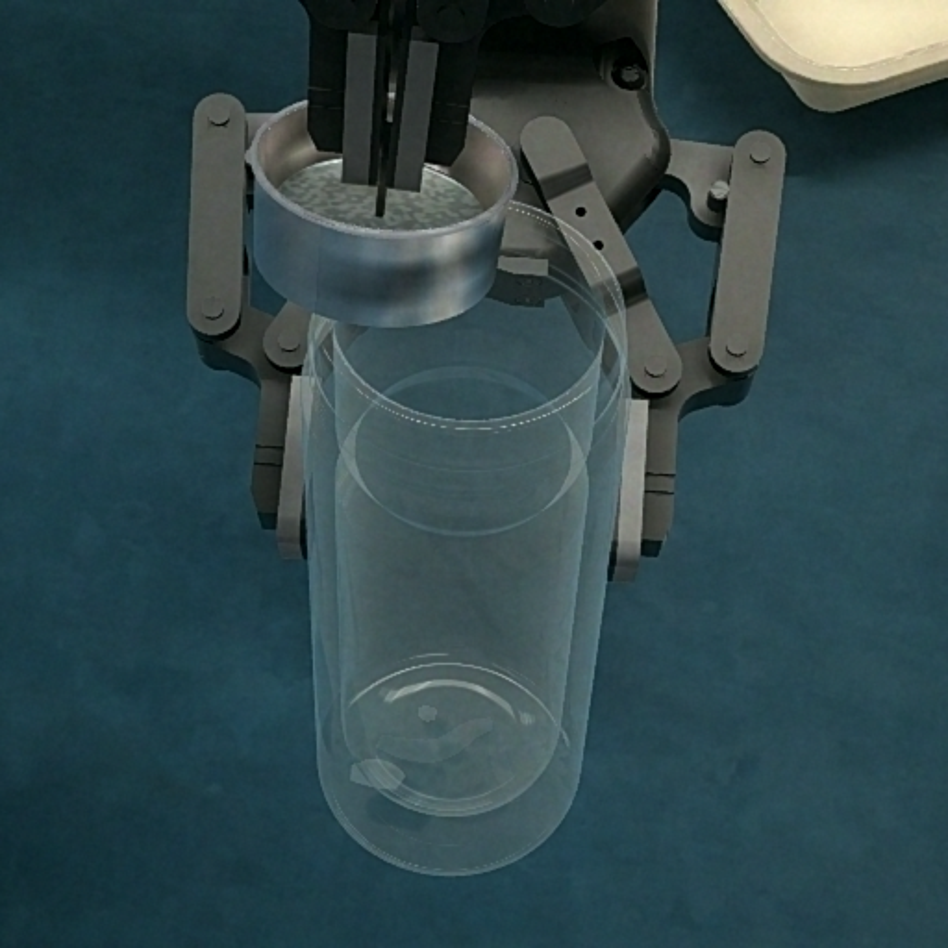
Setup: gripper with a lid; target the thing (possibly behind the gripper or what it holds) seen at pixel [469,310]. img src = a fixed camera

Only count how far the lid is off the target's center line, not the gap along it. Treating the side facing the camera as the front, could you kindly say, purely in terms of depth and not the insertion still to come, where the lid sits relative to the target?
Behind it
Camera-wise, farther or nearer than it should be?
Farther
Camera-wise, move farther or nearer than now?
Nearer
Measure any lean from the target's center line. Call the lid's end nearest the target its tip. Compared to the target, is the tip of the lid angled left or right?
Left.
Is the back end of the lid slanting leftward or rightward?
It slants rightward.
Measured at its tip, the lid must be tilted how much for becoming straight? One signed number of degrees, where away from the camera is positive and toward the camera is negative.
+15°
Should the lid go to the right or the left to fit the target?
It should go to the right.
